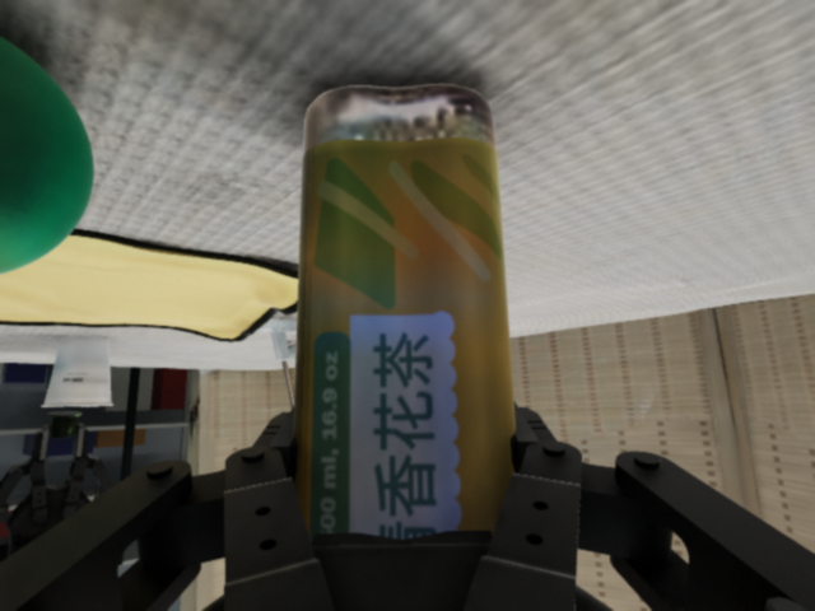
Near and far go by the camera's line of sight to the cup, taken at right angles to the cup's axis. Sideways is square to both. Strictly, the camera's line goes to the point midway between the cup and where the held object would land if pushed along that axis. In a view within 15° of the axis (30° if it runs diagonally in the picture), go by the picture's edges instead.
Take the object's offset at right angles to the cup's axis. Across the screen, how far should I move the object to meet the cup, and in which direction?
12.9 mm to the right

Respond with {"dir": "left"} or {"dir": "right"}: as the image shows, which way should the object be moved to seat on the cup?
{"dir": "right"}

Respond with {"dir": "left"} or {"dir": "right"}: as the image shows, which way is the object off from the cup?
{"dir": "left"}

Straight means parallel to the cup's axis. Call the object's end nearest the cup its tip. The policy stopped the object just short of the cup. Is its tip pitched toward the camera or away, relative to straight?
Its tip is pitched toward the camera.

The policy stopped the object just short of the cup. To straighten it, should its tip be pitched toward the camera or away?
Its tip should be pitched away from the camera.
